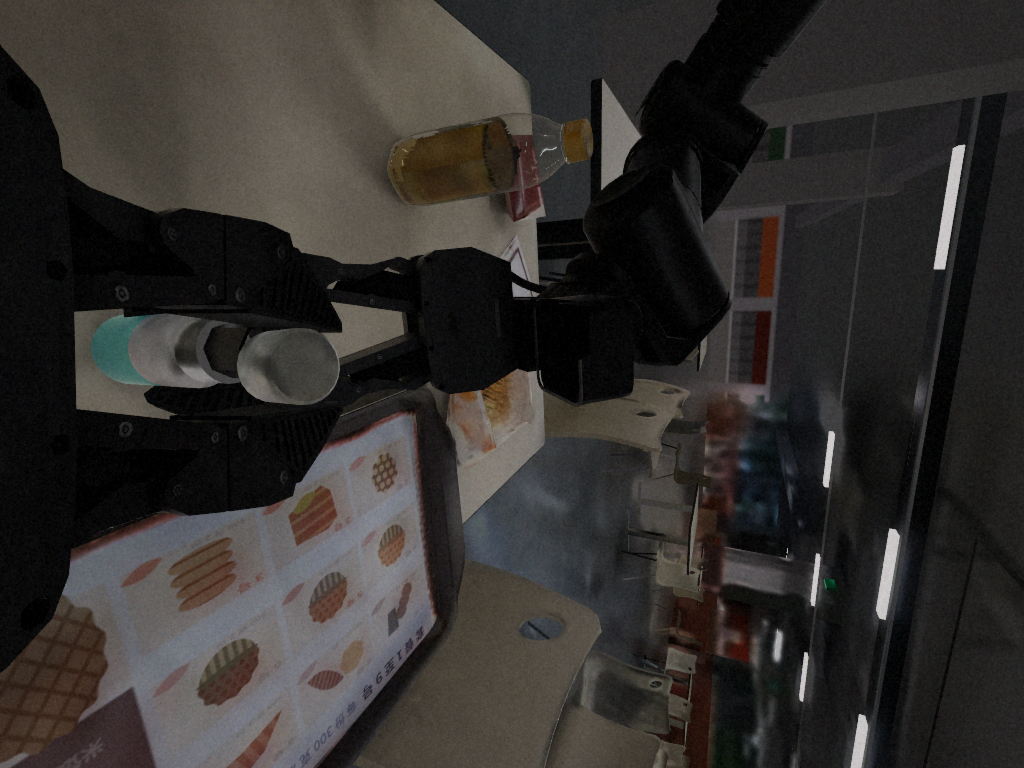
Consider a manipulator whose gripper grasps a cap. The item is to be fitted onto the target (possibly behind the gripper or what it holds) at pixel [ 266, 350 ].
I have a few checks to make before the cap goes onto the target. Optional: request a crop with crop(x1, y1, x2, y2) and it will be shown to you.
crop(190, 310, 360, 480)
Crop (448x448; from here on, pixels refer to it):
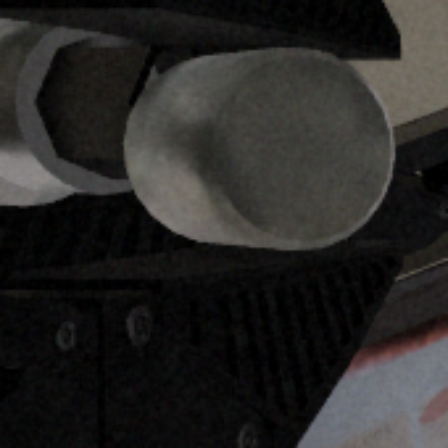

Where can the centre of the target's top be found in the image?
(202, 105)

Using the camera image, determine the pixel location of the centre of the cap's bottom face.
(225, 149)

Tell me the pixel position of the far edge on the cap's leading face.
(316, 149)

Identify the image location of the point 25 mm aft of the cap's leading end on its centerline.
(304, 149)

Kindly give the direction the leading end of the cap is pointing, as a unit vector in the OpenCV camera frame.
[-0.78, -0.02, 0.62]

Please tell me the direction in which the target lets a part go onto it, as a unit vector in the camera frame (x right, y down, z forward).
[-0.91, -0.03, 0.42]

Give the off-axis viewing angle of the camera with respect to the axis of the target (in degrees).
37.3 deg

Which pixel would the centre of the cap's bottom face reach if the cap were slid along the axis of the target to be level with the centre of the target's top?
(203, 149)

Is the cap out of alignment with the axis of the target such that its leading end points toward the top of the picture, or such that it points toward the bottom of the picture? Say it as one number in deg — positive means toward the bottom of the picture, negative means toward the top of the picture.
1.3

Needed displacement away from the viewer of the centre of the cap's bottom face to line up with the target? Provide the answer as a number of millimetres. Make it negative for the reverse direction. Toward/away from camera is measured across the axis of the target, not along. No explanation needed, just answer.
-0.1

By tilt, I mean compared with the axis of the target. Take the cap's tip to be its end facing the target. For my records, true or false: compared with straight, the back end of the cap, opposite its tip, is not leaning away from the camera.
True

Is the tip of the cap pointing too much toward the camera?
No
